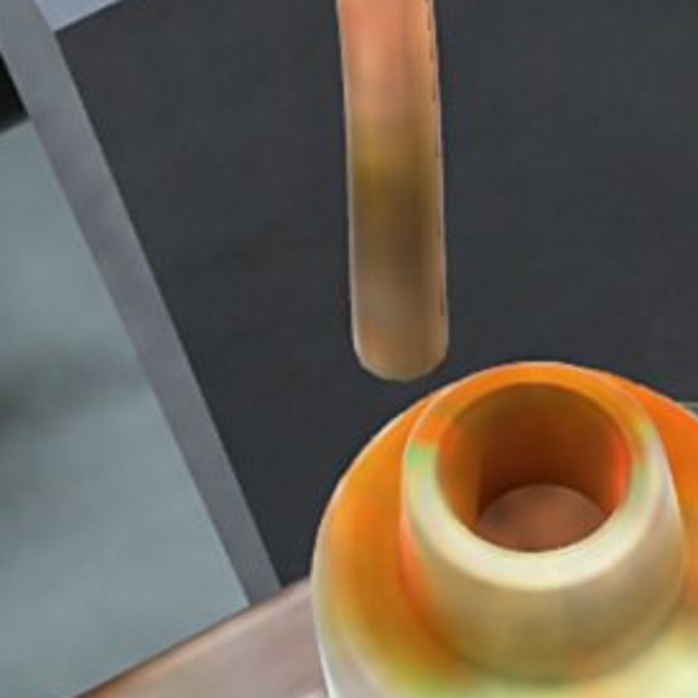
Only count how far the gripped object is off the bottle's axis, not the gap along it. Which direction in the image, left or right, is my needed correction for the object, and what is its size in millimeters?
Right, 8.0 mm
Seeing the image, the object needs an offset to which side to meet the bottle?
The right
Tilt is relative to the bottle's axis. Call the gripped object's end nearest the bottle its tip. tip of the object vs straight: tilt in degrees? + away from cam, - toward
-4.5°
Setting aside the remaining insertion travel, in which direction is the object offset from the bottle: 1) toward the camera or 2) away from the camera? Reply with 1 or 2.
2
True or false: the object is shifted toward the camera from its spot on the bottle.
False
